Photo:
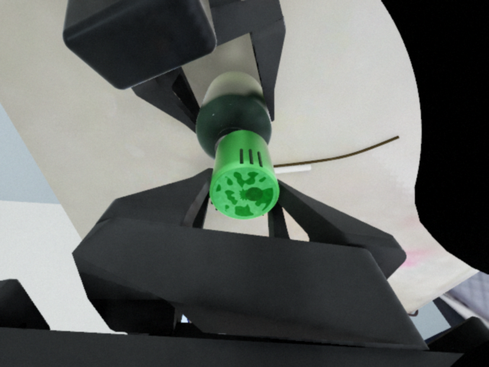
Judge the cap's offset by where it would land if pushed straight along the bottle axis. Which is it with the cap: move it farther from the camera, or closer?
Move it closer to the camera, 1.5 mm.

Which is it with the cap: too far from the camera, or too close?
Too far from the camera, 1.5 mm.

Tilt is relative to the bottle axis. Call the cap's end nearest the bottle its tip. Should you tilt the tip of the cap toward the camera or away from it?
toward

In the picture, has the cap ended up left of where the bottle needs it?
No

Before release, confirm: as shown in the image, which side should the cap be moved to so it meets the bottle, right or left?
Left

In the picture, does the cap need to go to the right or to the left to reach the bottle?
It needs to go to the left.
